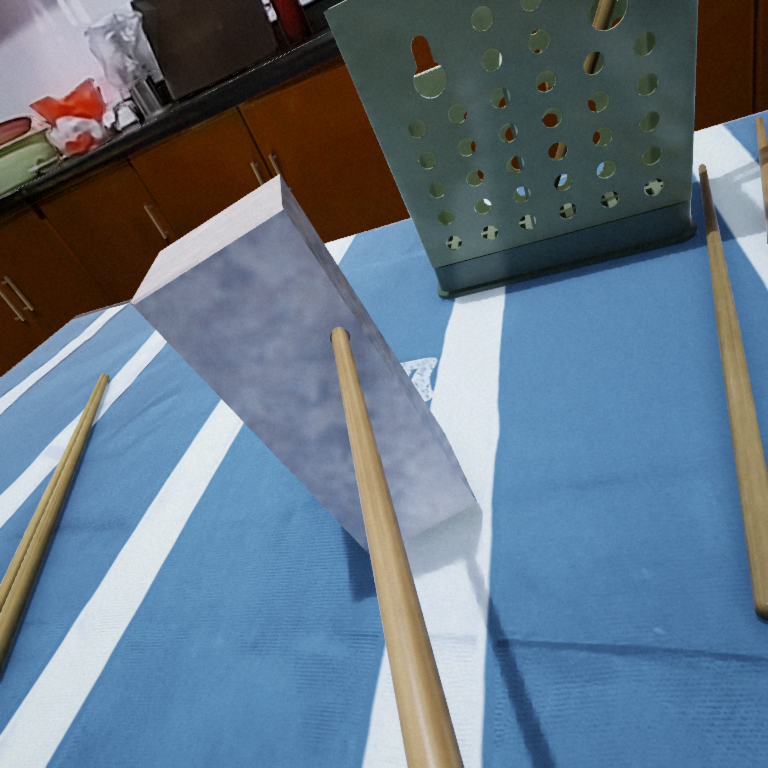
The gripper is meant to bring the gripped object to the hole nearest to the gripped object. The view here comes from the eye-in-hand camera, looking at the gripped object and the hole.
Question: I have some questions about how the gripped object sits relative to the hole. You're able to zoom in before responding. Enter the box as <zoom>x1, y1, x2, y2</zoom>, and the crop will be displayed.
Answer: <zoom>300, 280, 440, 420</zoom>
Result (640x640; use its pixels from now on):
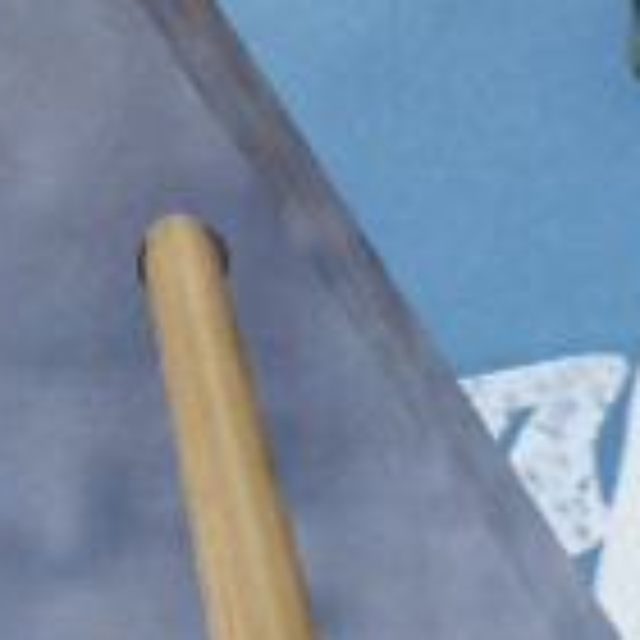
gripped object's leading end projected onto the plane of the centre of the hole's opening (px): (169, 211)
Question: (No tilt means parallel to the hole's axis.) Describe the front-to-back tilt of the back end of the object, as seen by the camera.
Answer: Leaning away from the camera
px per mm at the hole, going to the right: 18.4
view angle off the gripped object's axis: 30°
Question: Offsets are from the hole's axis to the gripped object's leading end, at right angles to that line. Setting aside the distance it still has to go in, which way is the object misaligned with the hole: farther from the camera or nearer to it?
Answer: Nearer
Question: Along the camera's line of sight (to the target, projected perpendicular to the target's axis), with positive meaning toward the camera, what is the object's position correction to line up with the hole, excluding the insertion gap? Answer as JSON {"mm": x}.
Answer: {"mm": -3.2}
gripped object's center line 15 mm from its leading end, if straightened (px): (210, 373)
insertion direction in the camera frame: [-0.18, -0.52, 0.83]
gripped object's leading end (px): (175, 234)
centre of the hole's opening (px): (183, 263)
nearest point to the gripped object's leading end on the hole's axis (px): (189, 287)
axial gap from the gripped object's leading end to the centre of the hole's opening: 2.8 mm
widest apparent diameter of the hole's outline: 95 px
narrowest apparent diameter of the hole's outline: 84 px
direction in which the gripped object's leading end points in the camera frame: [-0.18, -0.57, 0.80]
